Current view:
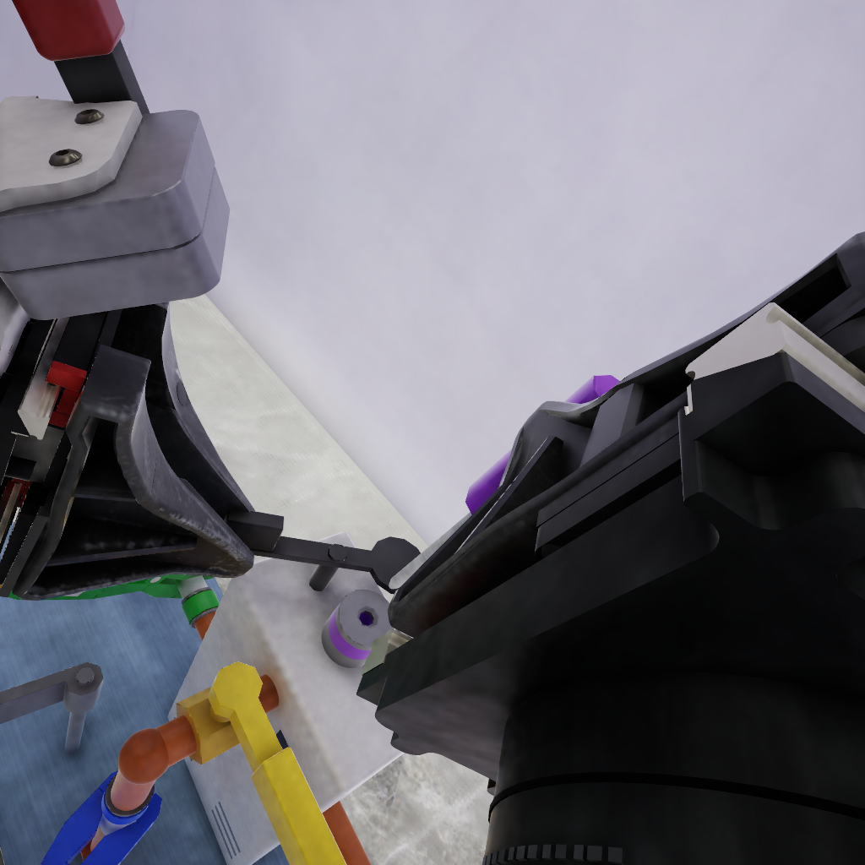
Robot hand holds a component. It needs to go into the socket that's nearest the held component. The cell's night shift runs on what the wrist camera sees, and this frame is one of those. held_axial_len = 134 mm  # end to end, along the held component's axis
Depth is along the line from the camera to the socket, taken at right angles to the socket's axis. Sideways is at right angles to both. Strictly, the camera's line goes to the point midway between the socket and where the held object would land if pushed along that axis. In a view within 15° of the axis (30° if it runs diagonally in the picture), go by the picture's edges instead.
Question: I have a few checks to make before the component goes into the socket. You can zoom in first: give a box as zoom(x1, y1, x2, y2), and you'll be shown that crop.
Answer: zoom(320, 540, 430, 650)
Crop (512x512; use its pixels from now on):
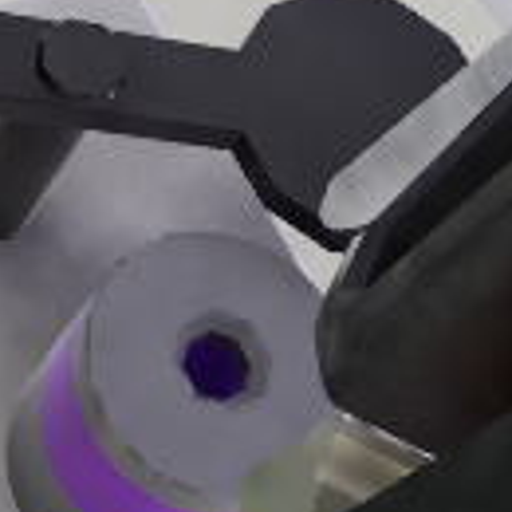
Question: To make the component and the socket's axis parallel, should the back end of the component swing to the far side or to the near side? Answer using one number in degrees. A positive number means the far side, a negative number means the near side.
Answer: 1.8
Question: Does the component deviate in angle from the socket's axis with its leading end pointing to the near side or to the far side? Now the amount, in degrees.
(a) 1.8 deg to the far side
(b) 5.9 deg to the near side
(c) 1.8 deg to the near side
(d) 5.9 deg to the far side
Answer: a
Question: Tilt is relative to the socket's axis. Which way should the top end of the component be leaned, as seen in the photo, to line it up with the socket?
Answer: Left
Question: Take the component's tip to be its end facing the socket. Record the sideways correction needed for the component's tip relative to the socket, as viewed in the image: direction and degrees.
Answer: Right, 6.5°
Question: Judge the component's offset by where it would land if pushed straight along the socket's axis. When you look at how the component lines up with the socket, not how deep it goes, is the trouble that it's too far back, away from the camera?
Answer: No
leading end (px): (332, 216)
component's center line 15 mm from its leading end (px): (412, 150)
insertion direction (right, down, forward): [-0.44, 0.64, 0.63]
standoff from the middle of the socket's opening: 31.1 mm
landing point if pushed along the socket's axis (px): (205, 369)
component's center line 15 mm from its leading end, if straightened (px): (400, 133)
